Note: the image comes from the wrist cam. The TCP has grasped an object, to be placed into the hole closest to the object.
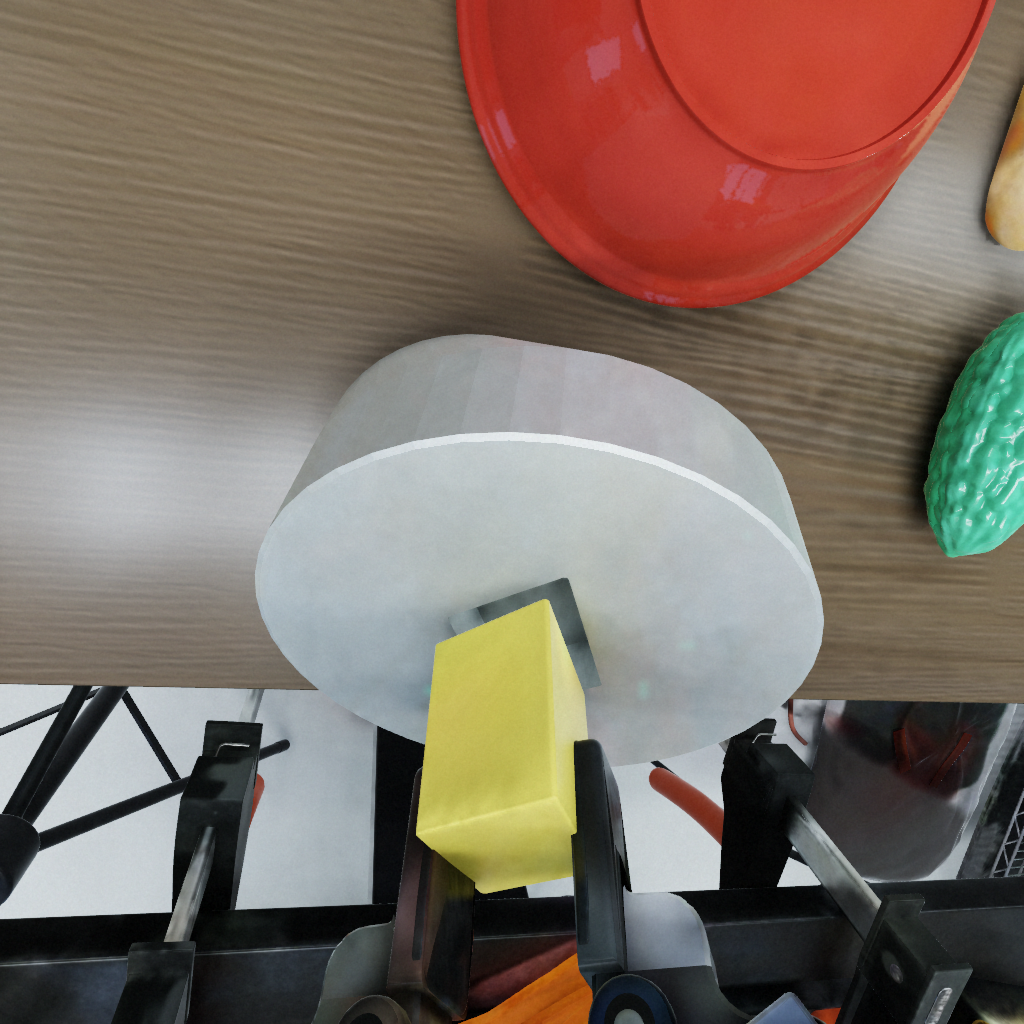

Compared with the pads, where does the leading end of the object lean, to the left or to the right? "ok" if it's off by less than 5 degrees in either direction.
ok
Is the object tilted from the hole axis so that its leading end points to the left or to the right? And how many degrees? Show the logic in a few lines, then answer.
Leading end at (513, 669)
30 mm back along its center line: (514, 809)
If it were straight, that would be at (497, 808)
The difference has a component of 17.4 px to the right
At about 5.26 px/mm, that's 17.4 / 5.26 = 3.3 mm
Its tail end leans asin(3.3 / 30) = 6° that way, so its leading end points to the left
=> 6 degrees left
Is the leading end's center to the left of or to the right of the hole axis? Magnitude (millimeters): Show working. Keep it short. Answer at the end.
Leading end at (513, 669), hole at (527, 652)
Gap along the axis ≈ 4.6 mm
Pushed straight in, it lands at (515, 652)
Its miss has a component of 12.0 px to the left
Scale that way ≈ 4.36 px/mm
Offset = 12.0 / 4.36 = 2.8 mm
=> 2.8 mm left
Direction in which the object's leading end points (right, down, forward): [-0.01, -0.71, 0.71]
